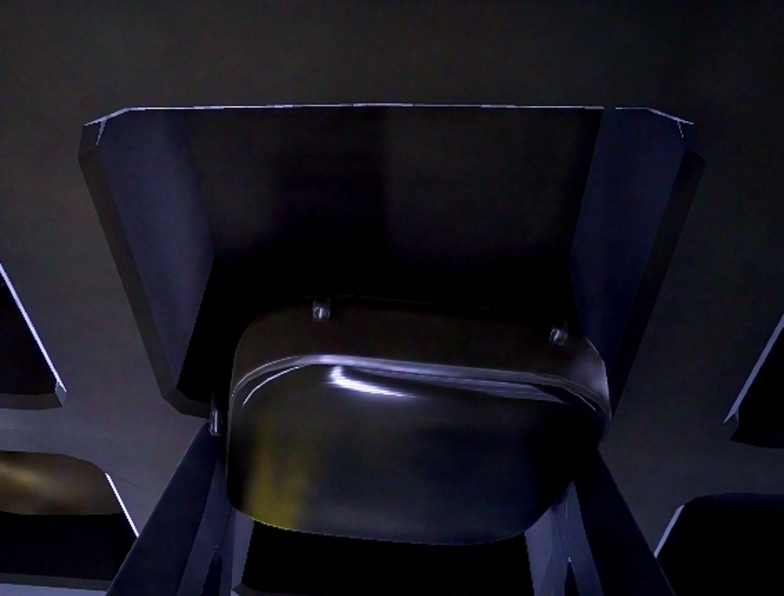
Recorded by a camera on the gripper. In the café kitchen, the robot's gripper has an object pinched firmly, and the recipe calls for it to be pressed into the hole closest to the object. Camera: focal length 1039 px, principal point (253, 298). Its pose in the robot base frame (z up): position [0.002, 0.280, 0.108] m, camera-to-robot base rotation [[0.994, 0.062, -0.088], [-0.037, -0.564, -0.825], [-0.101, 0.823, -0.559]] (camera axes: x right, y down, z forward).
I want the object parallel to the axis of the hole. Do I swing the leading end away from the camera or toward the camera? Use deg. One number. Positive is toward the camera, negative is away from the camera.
-3

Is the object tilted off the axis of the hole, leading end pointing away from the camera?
no

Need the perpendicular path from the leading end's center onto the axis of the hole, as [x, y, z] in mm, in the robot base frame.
[-3.1, 10.3, 0.0]

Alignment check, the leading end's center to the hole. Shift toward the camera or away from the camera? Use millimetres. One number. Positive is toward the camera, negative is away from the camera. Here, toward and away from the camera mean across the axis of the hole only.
10.4

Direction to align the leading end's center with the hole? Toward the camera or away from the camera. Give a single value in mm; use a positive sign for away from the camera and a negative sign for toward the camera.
-10.4

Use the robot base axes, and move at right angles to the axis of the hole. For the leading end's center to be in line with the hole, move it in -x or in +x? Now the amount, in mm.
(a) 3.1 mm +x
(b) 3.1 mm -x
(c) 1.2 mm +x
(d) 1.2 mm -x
b

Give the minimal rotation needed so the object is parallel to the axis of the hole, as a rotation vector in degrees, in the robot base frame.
[-2, -1, 0]

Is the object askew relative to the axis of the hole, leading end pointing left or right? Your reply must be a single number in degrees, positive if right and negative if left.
-1

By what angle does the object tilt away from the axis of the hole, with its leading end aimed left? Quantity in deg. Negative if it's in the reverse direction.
1

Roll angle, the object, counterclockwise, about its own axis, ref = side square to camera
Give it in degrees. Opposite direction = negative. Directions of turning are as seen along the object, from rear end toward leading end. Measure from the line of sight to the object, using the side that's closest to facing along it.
-9
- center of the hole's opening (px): (379, 302)
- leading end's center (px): (398, 385)
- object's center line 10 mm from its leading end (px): (397, 460)
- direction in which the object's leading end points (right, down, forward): [0.08, -0.85, 0.52]
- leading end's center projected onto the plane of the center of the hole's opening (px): (399, 349)
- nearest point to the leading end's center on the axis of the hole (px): (378, 340)
